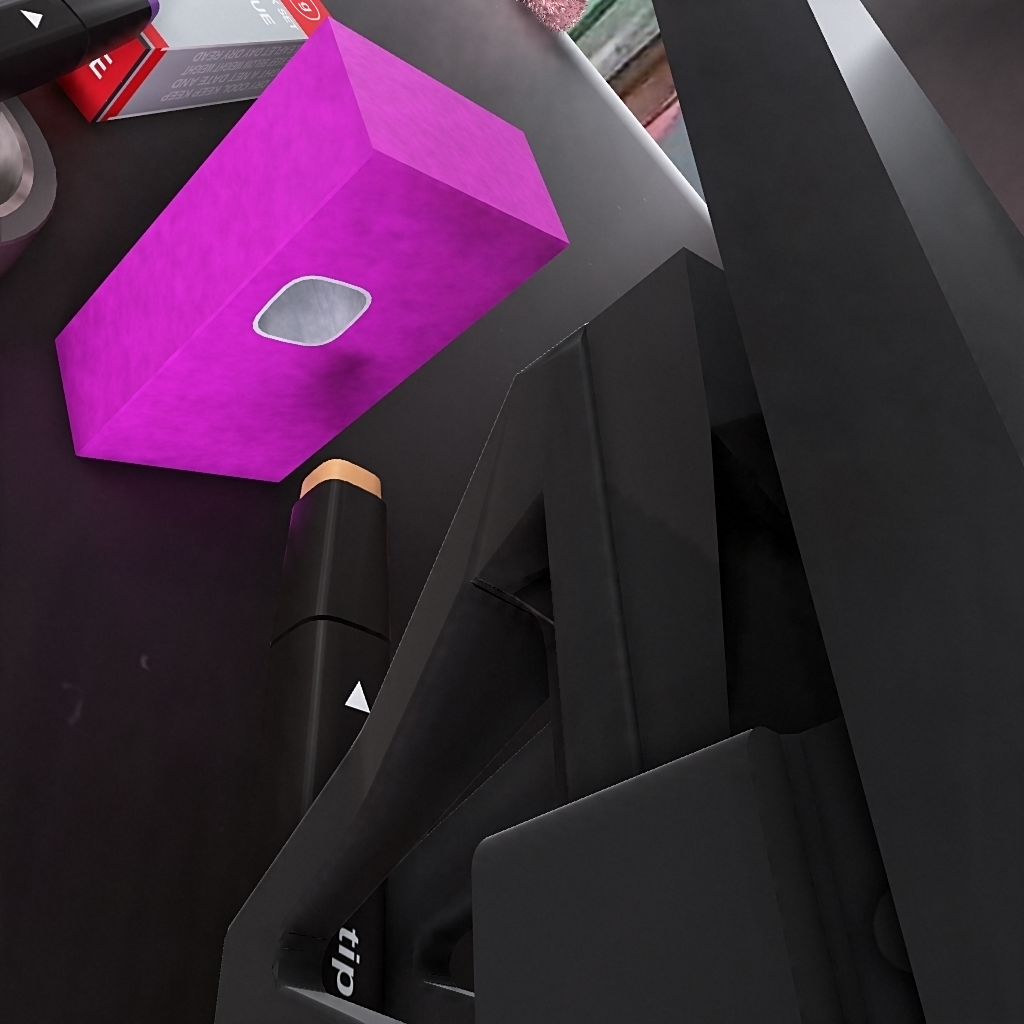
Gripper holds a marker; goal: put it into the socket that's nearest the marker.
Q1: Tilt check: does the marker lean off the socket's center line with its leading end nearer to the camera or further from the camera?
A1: further

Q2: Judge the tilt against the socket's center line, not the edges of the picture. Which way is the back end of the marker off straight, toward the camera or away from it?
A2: Toward the camera, by 16°.

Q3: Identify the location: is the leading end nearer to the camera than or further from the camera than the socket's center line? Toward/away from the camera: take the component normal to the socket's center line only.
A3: nearer

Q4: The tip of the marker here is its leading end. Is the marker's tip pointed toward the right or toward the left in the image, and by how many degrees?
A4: Toward the right, 15°

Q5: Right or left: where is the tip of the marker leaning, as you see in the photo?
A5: right
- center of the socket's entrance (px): (312, 312)
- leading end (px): (341, 481)
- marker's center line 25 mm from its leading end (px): (332, 618)
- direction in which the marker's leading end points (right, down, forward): [-0.05, -0.79, 0.60]
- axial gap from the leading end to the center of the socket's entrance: 34 mm
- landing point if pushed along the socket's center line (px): (292, 306)
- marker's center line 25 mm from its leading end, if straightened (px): (383, 628)
